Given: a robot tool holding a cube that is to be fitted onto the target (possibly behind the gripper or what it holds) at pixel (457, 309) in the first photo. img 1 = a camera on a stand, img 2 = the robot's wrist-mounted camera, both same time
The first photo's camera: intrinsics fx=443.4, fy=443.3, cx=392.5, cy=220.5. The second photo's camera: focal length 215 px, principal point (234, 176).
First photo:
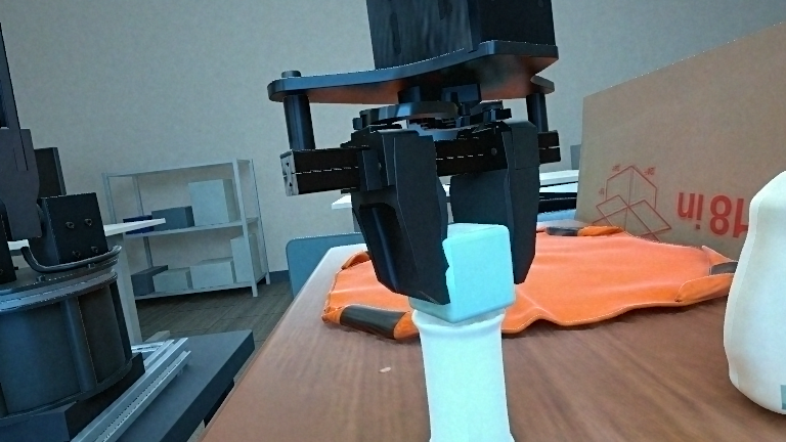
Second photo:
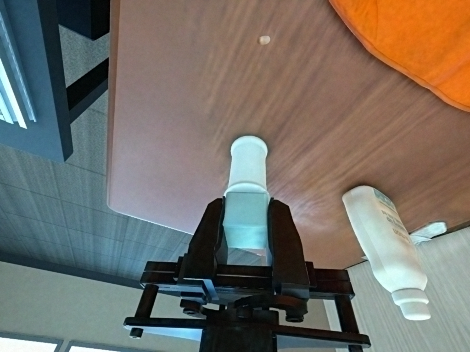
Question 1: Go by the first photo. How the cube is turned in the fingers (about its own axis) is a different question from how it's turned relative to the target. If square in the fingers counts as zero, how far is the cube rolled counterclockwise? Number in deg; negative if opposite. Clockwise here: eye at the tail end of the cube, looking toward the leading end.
-3
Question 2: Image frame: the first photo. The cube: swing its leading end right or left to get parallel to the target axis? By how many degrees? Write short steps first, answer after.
Leading end at (461, 307)
20 mm back along its center line: (454, 245)
If it were straight, that would be at (454, 245)
The difference has a component of 0.5 px left
At about 3.25 px/mm, that's 0.5 / 3.25 = 0.2 mm
Its tail end leans asin(0.2 / 20) = 1° that way, so its leading end points right
Final answer: 1° left
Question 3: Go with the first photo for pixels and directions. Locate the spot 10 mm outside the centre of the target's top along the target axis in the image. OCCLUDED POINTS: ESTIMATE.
(454, 279)
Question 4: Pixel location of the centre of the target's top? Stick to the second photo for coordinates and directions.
(246, 200)
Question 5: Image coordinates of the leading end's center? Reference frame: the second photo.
(246, 203)
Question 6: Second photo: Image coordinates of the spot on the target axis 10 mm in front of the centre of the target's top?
(245, 213)
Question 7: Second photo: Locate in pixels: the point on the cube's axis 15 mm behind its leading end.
(245, 223)
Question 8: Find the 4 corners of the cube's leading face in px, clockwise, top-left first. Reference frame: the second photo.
(226, 190), (267, 191), (264, 215), (228, 213)
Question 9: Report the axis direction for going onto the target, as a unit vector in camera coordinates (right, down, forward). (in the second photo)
[0.08, -0.73, 0.68]
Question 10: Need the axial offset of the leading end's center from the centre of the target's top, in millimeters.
1.2
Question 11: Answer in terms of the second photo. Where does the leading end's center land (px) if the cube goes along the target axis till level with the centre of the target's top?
(246, 201)
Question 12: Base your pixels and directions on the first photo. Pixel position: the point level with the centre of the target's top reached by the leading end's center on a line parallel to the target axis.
(461, 311)
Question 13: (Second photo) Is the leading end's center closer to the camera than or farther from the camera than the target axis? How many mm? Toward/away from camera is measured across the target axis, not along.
1.9 mm farther
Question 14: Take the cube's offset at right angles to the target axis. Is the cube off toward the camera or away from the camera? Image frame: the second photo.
away from the camera
